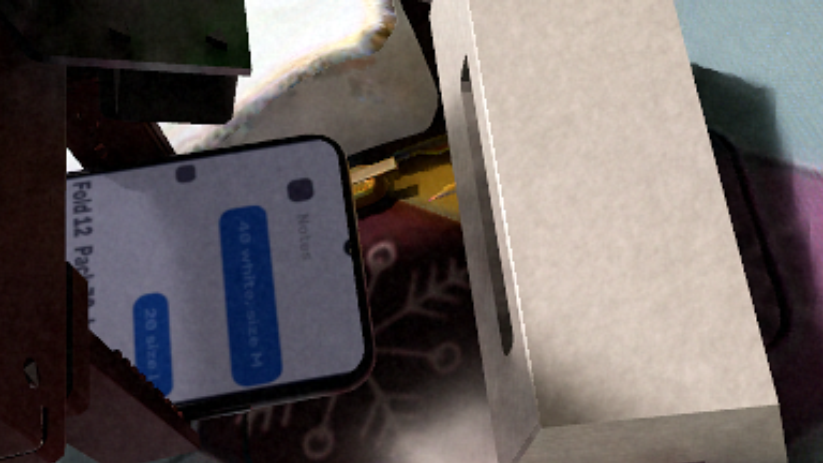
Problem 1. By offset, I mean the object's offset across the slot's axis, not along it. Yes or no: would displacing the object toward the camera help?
Yes
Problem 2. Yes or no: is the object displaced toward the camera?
No
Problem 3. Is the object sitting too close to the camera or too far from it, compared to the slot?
Too far
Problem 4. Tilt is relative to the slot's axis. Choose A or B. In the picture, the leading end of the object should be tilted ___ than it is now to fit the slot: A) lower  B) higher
A
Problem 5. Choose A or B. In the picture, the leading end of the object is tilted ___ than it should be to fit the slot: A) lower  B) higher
B
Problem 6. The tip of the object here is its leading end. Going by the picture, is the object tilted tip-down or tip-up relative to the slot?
tip-up
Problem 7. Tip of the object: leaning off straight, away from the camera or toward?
Toward
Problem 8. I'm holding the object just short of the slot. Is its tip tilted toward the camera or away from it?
Toward the camera.
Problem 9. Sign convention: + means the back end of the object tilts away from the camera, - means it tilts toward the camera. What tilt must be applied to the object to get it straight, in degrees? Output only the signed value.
-9
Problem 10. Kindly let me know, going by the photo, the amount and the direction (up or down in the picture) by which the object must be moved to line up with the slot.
Up, 11 mm
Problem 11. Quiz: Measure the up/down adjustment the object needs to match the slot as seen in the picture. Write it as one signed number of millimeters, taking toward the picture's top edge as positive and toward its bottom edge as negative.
+11 mm
